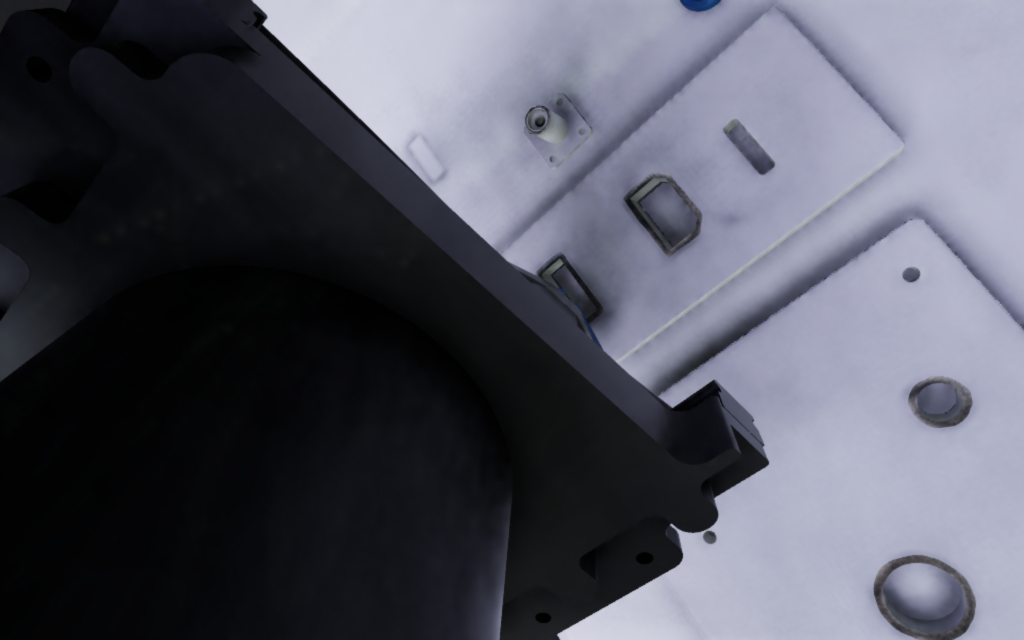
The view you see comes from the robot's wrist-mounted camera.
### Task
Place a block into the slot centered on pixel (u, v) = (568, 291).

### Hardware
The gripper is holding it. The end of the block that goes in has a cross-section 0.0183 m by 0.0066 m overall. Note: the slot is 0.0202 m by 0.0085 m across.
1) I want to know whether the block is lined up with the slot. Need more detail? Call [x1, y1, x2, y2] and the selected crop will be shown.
[450, 230, 730, 510]
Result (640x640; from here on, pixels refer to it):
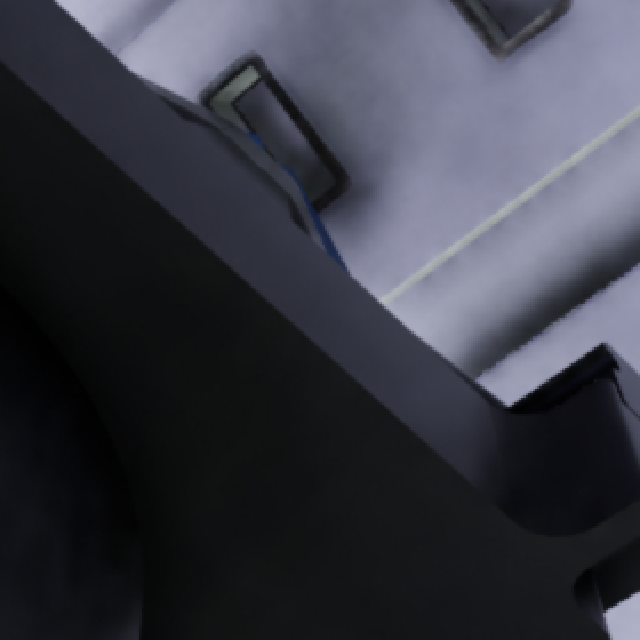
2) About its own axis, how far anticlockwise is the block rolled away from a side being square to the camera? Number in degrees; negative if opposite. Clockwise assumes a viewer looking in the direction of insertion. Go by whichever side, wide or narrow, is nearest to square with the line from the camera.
-35.0
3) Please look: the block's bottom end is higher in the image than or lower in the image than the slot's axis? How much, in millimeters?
lower, 13.3 mm
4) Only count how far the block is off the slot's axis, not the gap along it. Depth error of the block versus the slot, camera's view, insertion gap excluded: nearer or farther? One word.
nearer
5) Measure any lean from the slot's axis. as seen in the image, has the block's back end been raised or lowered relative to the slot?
it's been raised.
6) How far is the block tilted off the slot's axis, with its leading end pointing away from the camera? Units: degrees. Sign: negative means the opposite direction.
-10.4
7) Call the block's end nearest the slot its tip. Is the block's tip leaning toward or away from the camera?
It's leaning toward the camera.
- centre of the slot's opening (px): (270, 141)
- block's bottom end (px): (303, 239)
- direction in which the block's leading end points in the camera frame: [0.60, 0.22, 0.77]
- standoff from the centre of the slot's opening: 5.1 mm
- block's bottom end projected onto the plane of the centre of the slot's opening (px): (317, 236)
